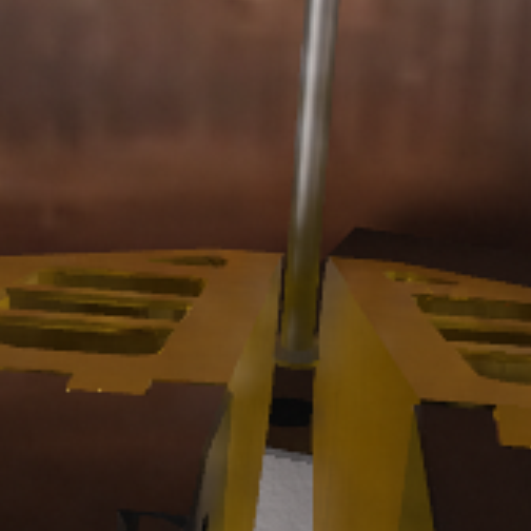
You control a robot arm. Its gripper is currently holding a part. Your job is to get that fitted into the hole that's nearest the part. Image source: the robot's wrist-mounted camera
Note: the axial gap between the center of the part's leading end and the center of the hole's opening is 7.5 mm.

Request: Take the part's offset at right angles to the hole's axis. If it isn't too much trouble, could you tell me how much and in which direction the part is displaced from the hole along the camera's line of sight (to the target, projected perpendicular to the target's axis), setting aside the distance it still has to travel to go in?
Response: 6 mm toward the camera
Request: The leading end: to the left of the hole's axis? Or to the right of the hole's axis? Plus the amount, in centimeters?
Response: 0.0 cm
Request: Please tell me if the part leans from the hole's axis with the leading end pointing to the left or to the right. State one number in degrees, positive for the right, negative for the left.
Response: -0.3
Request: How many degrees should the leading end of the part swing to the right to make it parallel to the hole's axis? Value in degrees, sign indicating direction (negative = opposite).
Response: 0.3
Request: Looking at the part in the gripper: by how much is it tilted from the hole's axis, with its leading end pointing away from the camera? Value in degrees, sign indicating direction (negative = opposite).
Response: 6.4
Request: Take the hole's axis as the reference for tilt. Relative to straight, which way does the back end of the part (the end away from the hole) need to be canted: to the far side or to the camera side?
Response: Far side
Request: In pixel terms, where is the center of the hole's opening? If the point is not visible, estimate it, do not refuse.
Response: (286, 411)
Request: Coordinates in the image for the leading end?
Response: (296, 353)
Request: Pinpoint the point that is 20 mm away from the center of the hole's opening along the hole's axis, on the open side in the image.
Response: (302, 180)
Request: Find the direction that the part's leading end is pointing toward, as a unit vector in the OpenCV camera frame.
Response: [-0.09, 0.89, 0.45]
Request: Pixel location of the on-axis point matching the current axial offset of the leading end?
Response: (292, 327)
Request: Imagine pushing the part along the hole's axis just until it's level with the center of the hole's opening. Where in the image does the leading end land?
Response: (290, 440)
